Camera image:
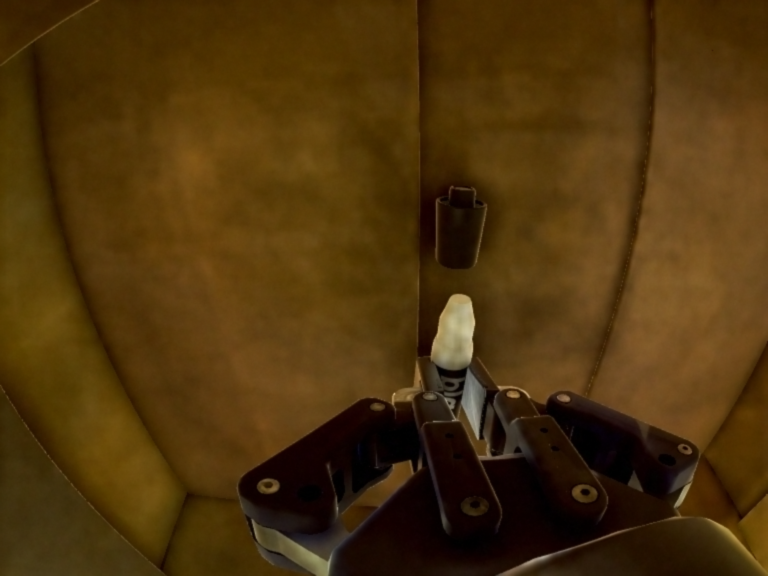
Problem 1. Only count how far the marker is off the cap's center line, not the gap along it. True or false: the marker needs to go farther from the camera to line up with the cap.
True
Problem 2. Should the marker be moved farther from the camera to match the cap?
Yes
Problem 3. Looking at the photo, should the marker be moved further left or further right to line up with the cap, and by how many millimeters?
Further left, 3.5 mm
